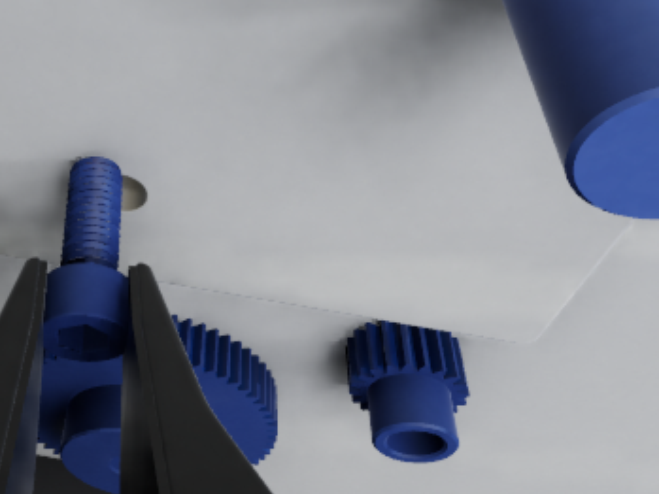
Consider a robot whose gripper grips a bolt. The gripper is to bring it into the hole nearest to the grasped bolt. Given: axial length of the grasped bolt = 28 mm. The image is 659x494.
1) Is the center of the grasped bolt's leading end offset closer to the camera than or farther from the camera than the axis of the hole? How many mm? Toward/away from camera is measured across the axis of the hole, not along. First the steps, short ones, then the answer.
Leading end at (96, 173), hole at (118, 193)
Gap along the axis ≈ 1.1 mm
Pushed straight in, it lands at (97, 168)
Its miss has a component of 21.4 px closer to the camera
Scale that way ≈ 4.09 px/mm
Offset = 21.4 / 4.09 = 5.2 mm
Answer: 5.2 mm closer

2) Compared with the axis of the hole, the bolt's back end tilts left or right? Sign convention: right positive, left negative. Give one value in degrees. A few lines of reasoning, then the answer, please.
Leading end at (96, 173)
20 mm back along its center line: (87, 285)
If it were straight, that would be at (75, 280)
The difference has a component of 12.7 px right
At about 7.17 px/mm, that's 12.7 / 7.17 = 1.8 mm
Its back end leans asin(1.8 / 20) = 5° that way, so its leading end points left
Answer: +5

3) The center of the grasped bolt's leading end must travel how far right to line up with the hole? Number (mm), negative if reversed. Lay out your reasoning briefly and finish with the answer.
Leading end at (96, 173), hole at (118, 193)
Gap along the axis ≈ 1.1 mm
Pushed straight in, it lands at (97, 168)
Its miss has a component of 25.6 px left
Scale that way ≈ 6.26 px/mm
Offset = 25.6 / 6.26 = 4.1 mm
Answer: +4.1

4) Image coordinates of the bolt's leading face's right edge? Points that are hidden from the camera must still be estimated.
(123, 176)

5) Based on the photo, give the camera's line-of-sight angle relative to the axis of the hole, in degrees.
50
